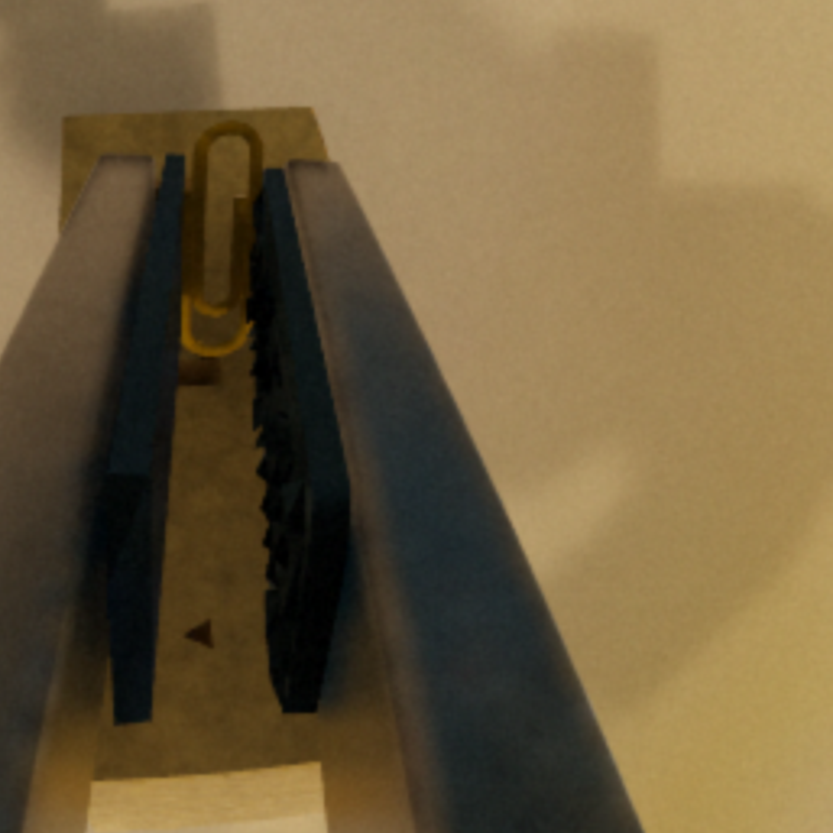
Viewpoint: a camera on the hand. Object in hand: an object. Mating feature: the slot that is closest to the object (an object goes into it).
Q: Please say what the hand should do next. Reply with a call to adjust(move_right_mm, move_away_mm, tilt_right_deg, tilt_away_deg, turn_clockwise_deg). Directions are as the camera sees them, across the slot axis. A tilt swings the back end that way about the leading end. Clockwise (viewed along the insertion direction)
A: adjust(-4.3, -0.8, 1, -11, 2)

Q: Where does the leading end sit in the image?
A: (213, 355)

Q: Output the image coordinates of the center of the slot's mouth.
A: (175, 373)

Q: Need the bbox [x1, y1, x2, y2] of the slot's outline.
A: [127, 358, 222, 389]

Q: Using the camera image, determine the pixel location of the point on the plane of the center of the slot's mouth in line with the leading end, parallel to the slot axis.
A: (212, 369)

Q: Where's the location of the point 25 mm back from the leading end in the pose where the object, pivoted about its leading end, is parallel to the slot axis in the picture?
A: (224, 193)
